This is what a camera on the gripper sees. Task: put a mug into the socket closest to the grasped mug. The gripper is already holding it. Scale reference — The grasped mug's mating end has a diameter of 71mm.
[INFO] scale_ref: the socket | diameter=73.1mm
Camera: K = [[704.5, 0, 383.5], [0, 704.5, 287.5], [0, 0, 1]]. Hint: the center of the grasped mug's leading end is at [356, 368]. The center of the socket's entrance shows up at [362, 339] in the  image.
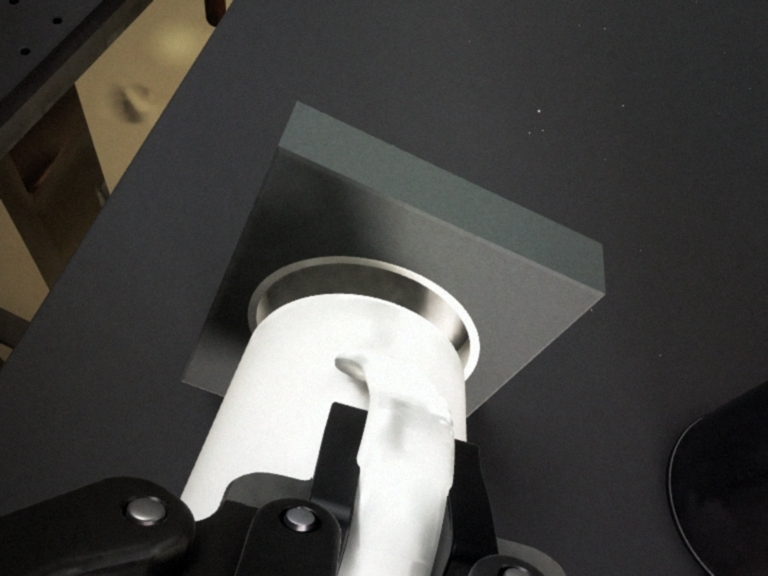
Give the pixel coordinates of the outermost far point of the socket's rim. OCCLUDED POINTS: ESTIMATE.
[349, 396]
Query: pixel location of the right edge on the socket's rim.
[467, 363]
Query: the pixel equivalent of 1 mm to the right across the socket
3.0
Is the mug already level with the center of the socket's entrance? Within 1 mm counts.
No
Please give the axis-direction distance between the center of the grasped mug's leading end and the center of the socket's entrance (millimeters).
14 mm
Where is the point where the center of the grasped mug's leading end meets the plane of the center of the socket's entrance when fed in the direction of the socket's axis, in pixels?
[364, 333]
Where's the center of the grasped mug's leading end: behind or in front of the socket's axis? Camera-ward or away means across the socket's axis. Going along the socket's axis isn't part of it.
In front
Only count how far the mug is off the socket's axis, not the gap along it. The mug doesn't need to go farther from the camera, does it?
Yes, it does.
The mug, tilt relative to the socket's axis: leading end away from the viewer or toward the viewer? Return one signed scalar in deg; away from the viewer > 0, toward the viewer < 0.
+4
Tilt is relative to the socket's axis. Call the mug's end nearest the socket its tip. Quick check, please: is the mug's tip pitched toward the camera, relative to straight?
No
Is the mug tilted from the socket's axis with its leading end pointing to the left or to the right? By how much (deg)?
Left, 1 degree
